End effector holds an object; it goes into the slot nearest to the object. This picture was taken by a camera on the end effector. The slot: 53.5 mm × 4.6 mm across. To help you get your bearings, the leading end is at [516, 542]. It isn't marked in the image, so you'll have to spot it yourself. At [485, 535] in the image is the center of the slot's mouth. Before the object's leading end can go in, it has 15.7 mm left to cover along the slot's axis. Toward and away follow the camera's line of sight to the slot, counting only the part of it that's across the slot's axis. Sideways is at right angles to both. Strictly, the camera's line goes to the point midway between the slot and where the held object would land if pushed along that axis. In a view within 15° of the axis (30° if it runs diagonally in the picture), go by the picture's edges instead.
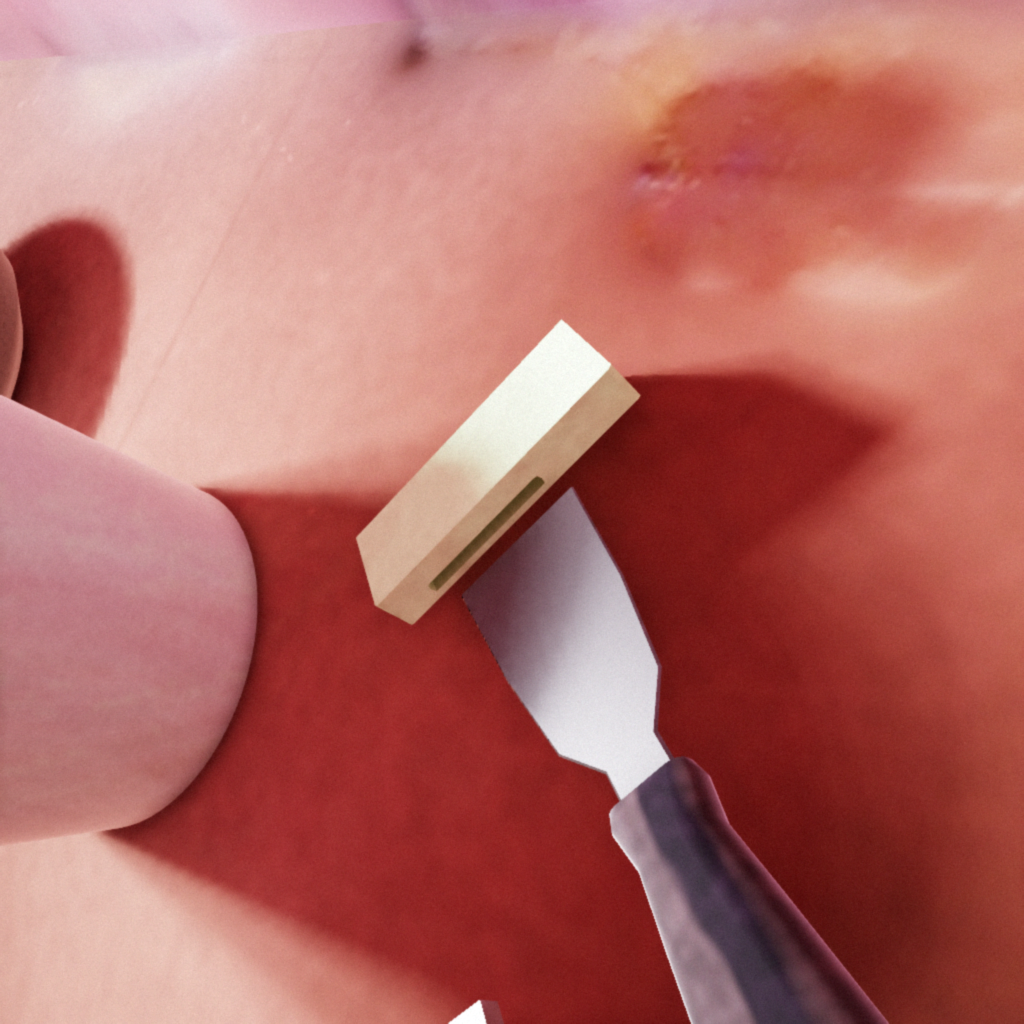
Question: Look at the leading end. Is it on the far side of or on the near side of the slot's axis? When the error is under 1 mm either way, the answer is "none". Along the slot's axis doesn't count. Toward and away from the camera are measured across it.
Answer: near side

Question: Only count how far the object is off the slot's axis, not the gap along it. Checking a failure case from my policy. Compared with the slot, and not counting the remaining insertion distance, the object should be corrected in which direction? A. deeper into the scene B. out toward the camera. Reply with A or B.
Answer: A

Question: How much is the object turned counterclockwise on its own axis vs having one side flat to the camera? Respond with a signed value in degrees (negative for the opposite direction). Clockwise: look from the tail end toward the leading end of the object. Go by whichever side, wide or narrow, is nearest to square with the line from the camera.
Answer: +21

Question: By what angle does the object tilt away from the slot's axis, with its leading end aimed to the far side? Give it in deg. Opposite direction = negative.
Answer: 0

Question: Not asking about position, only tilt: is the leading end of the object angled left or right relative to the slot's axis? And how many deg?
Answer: right, 1°

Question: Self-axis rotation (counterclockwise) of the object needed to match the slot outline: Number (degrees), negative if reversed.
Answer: 0

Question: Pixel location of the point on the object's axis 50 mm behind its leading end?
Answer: [578, 656]

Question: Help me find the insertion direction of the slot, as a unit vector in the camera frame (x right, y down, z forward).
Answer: [-0.32, -0.54, 0.77]

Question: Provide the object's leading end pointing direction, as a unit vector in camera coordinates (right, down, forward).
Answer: [-0.32, -0.55, 0.77]

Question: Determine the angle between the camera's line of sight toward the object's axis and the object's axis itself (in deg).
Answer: 42°

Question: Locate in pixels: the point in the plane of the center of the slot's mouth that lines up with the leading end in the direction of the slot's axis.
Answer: [500, 515]

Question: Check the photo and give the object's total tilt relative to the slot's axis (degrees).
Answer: 1°
